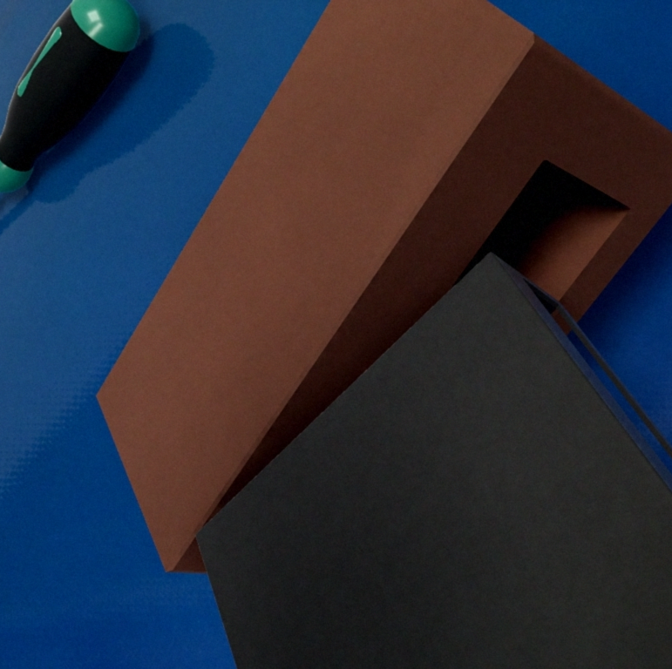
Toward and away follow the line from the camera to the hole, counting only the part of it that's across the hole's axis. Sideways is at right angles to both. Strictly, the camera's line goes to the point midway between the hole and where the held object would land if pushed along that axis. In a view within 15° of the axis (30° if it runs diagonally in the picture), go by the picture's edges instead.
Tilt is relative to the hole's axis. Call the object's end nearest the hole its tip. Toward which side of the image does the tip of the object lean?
Right
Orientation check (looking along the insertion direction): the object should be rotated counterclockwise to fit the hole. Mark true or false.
True
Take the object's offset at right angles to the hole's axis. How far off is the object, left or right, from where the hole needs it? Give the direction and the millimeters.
20 mm left
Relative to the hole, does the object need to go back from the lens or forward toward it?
Back from the lens, 14 mm.
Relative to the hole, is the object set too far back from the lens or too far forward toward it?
Too far forward toward the lens, 14 mm.
